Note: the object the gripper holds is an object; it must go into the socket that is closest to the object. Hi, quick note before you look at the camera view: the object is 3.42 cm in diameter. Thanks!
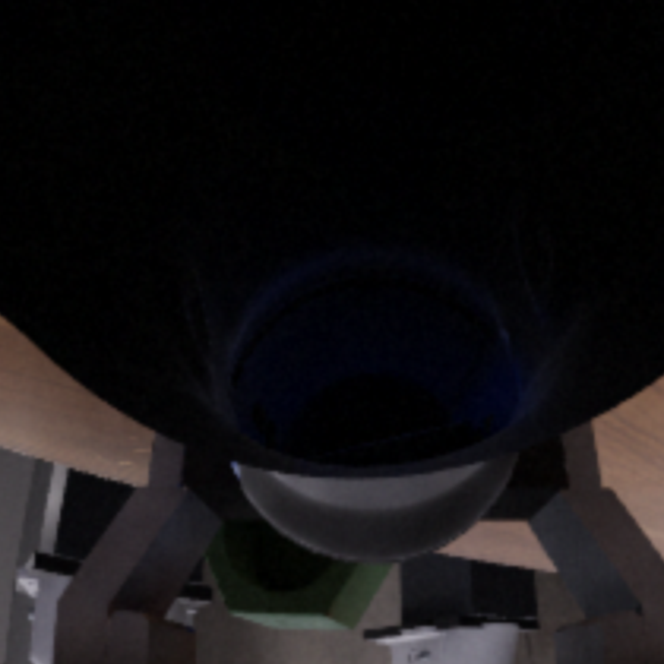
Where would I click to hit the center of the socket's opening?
(281, 529)
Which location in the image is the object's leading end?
(374, 475)
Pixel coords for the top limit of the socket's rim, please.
(286, 470)
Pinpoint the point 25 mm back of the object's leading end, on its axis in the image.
(374, 455)
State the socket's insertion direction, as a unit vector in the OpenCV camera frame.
[0.12, 0.46, 0.88]
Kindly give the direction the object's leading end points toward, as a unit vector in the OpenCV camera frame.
[-0.05, 0.24, 0.97]
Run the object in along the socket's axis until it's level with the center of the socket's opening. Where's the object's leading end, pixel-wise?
(406, 539)
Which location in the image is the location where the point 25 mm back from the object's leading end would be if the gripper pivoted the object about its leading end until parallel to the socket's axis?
(348, 421)
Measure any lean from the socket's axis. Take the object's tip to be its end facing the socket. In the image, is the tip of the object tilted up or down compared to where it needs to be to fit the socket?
up
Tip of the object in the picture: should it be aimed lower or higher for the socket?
lower
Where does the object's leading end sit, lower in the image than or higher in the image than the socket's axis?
Lower
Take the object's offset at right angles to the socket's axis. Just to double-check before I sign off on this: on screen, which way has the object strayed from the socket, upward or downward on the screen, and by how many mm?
Downward, 3.7 mm
